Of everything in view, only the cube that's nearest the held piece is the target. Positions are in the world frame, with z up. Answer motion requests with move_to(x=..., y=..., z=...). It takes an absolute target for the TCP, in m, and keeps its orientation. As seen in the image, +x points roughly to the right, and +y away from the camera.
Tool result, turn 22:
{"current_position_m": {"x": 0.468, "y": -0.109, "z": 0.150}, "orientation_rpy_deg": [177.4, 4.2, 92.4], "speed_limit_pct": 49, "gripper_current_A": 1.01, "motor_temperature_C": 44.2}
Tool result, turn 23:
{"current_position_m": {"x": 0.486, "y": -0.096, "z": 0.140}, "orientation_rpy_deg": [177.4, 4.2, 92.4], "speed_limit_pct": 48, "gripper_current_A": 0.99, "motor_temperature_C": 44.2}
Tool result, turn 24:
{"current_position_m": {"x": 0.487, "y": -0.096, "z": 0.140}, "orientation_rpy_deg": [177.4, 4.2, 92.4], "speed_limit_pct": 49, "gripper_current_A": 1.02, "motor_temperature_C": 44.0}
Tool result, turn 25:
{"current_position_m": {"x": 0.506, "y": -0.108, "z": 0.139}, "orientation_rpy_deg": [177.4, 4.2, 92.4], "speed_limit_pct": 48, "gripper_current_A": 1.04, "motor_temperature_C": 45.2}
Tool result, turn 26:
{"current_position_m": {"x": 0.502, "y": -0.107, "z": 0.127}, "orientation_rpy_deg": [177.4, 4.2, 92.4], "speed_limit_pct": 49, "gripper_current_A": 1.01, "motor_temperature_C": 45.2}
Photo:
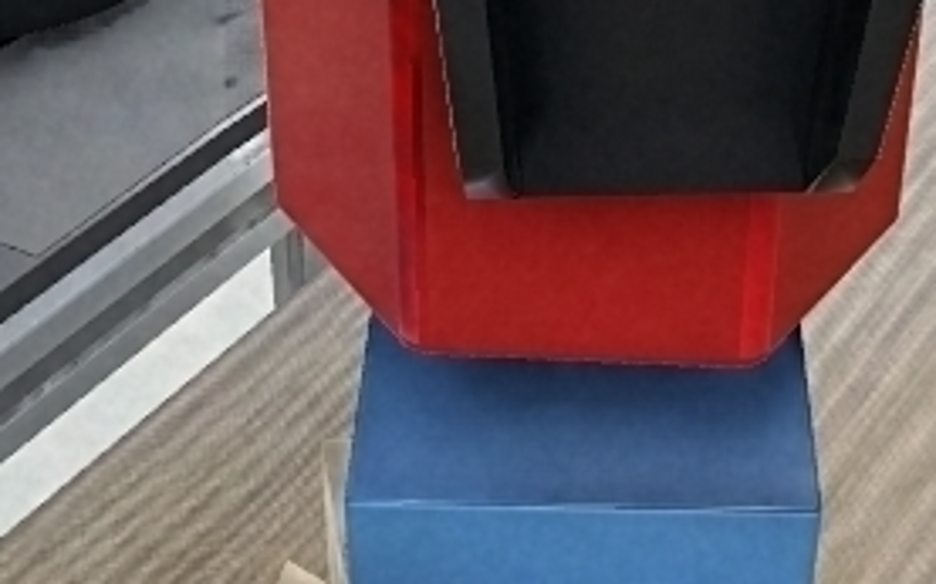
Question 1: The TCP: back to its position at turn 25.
move_to(x=0.506, y=-0.108, z=0.139)
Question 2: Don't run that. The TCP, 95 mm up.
move_to(x=0.502, y=-0.107, z=0.222)
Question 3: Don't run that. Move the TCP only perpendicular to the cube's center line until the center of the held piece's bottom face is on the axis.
move_to(x=0.502, y=-0.120, z=0.127)
